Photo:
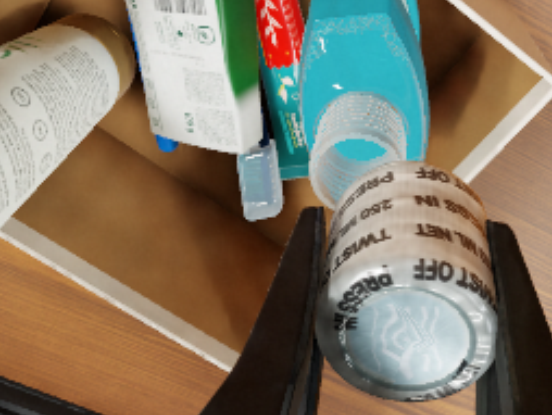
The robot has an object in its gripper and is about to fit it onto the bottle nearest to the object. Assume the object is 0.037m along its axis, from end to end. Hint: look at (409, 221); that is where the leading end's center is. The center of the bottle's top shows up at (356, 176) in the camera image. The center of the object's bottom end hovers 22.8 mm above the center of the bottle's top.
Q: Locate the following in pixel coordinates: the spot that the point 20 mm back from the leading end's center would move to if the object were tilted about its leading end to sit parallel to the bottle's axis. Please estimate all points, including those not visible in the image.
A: (410, 278)
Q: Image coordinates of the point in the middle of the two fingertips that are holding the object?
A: (411, 234)
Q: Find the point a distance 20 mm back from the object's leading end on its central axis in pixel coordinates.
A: (407, 278)
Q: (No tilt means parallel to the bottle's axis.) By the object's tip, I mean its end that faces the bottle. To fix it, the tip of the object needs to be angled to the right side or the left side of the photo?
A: It needs to be angled to the left side.
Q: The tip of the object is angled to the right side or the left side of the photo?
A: It is angled to the right side.
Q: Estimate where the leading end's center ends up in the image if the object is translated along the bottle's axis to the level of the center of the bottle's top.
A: (407, 171)
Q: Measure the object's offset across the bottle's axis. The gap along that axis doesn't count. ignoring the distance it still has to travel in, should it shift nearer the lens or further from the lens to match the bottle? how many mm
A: further from the lens, 2.1 mm
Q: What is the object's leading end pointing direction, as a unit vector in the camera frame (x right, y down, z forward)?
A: [0.10, -0.45, 0.89]
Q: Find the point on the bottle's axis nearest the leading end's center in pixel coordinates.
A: (350, 226)
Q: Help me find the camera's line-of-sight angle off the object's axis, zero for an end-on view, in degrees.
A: 33
